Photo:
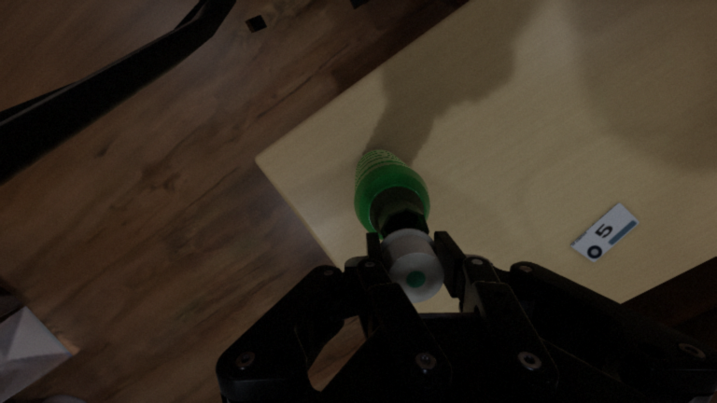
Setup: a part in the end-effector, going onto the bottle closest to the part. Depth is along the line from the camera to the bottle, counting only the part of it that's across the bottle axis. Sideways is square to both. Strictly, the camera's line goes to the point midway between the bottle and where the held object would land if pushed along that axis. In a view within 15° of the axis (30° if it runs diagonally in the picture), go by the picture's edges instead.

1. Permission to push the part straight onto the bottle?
No. Swing the part's tail end 4° closer to the camera, pivoting on its leading end. Shift the part 4.9 mm right and 12.3 mm closer to the camera. Then slide it straight on.
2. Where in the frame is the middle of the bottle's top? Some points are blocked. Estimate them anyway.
(404, 231)
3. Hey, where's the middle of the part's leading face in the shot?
(406, 255)
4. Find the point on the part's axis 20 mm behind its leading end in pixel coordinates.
(414, 275)
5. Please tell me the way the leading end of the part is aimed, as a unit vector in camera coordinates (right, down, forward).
[-0.05, -0.32, 0.95]
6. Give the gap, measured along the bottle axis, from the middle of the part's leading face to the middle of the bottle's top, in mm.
5.6 mm
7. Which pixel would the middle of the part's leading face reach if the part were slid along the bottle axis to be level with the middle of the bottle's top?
(404, 251)
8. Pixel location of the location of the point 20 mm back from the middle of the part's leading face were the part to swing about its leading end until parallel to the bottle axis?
(413, 273)
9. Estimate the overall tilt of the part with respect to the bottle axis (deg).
4°
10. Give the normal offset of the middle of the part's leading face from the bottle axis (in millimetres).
13.2 mm
